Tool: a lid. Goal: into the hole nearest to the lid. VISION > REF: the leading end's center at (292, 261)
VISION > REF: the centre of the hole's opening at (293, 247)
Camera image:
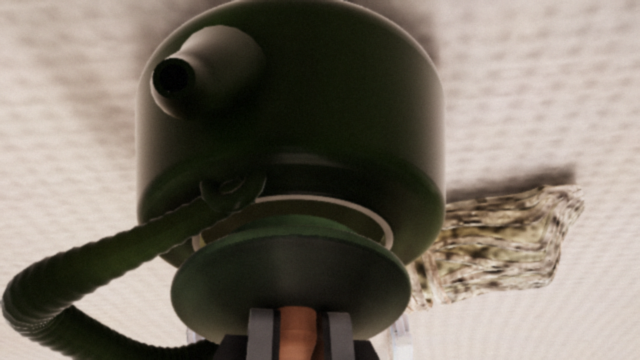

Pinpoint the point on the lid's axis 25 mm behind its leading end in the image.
(293, 349)
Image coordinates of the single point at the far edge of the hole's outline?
(293, 282)
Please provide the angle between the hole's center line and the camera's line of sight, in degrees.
64°
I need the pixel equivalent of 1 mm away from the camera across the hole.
1.5
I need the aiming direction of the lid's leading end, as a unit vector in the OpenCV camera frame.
[-0.05, -0.74, 0.67]
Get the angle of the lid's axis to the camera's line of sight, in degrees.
57°
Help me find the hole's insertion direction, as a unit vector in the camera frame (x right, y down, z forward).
[-0.03, -0.83, 0.55]
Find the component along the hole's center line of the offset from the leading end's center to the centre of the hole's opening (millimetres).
5.6 mm
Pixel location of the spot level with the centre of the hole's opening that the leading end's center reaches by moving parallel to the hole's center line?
(292, 243)
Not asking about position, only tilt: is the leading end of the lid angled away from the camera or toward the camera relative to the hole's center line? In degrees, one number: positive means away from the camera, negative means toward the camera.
+9
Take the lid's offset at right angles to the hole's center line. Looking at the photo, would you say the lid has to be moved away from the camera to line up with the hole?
Yes
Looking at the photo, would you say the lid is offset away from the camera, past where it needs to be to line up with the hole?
No
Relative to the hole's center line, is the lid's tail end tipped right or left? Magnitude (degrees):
0°
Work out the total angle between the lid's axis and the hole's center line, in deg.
9°
